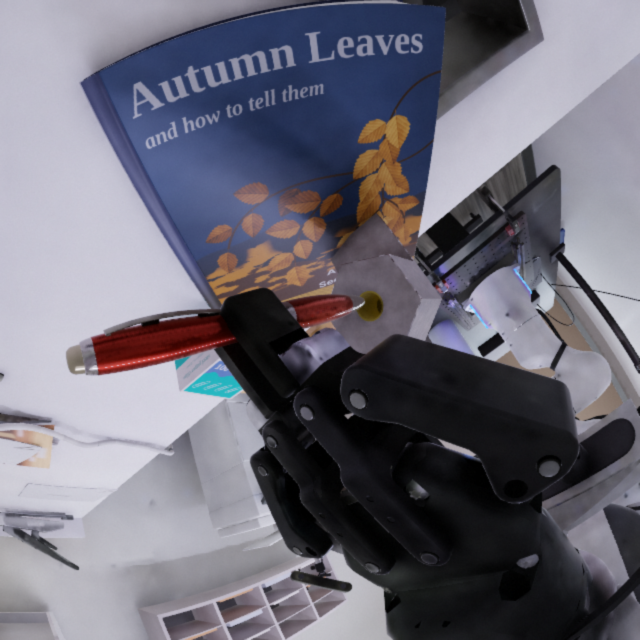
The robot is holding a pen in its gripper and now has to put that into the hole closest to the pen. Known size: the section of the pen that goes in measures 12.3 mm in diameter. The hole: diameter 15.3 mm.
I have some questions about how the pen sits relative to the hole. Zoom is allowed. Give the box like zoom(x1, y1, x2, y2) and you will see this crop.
zoom(300, 230, 430, 360)
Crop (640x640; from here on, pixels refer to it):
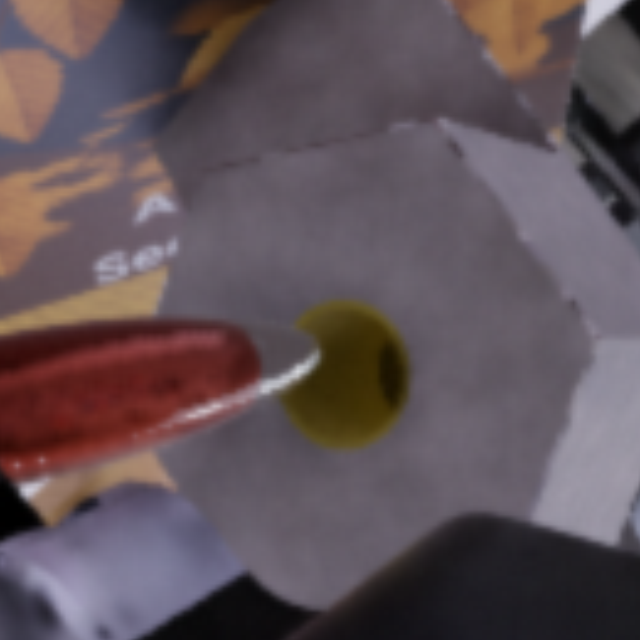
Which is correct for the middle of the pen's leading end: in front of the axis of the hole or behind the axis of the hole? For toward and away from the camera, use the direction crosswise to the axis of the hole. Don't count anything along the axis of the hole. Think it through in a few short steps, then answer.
Leading end at (307, 351), hole at (342, 375)
Gap along the axis ≈ 12.4 mm
Pushed straight in, it lands at (359, 350)
Its miss has a component of 18.3 px toward the viewer
Scale that way ≈ 7.87 px/mm
Offset = 18.3 / 7.87 = 2.3 mm
=> In front
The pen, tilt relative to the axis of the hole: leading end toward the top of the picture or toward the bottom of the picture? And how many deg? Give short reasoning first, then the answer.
Leading end at (307, 351)
30 mm back along its center line: (122, 387)
If it were straight, that would be at (149, 355)
The difference has a component of 30.3 px toward the bottom of the picture
At about 11.04 px/mm, that's 30.3 / 11.04 = 2.7 mm
Its tail end leans asin(2.7 / 30) = 5° that way, so its leading end points toward the top of the picture
=> 5° up
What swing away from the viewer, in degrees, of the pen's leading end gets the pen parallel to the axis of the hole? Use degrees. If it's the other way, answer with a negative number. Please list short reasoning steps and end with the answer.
Leading end at (307, 351)
30 mm back along its center line: (122, 387)
If it were straight, that would be at (149, 355)
The difference has a component of 30.4 px away from the viewer
At about 9.09 px/mm, that's 30.4 / 9.09 = 3.3 mm
Its tail end leans asin(3.3 / 30) = 6° that way, so its leading end points toward the viewer
=> 6
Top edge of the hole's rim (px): (339, 307)
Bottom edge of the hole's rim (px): (345, 442)
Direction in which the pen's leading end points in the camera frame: [0.67, -0.15, 0.73]
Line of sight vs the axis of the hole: 27°
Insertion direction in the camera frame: [0.59, -0.06, 0.81]
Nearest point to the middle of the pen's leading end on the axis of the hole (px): (289, 378)
